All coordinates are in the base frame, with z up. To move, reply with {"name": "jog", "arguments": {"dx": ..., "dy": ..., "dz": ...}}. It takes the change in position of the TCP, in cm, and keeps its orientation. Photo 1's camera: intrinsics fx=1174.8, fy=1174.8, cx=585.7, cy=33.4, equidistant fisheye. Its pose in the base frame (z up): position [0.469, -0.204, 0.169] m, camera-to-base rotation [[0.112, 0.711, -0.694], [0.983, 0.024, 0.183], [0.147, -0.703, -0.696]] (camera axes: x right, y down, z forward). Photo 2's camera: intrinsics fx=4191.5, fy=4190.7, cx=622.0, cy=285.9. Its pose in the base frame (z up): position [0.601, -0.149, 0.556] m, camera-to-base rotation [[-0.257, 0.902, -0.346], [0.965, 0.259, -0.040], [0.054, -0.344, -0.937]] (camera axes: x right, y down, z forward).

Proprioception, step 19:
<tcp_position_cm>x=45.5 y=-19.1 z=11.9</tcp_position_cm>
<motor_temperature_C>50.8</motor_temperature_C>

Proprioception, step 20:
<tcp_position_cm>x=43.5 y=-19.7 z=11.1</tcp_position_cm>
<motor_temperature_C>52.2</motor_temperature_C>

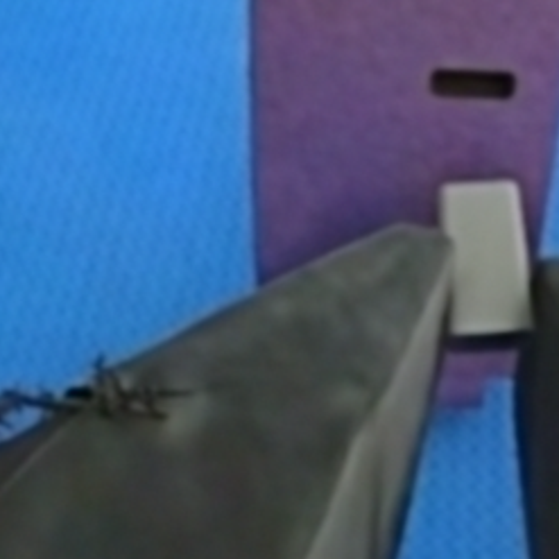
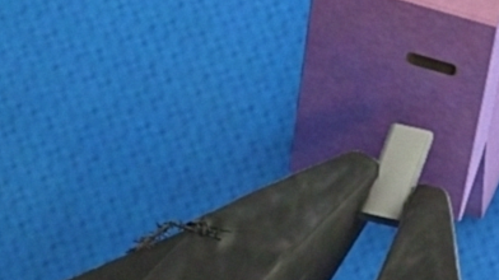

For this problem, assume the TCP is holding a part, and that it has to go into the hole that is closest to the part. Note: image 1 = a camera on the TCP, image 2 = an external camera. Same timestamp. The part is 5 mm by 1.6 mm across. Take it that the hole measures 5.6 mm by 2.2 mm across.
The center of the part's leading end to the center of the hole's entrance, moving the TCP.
{"name": "jog", "arguments": {"dx": -0.8, "dy": 0.0, "dz": 0.1}}
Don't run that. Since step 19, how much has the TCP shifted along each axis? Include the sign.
x=-2.0 y=-0.6 z=-0.8
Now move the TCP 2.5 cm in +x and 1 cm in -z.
{"name": "jog", "arguments": {"dx": 2.5, "dy": 0.0, "dz": -1.0}}
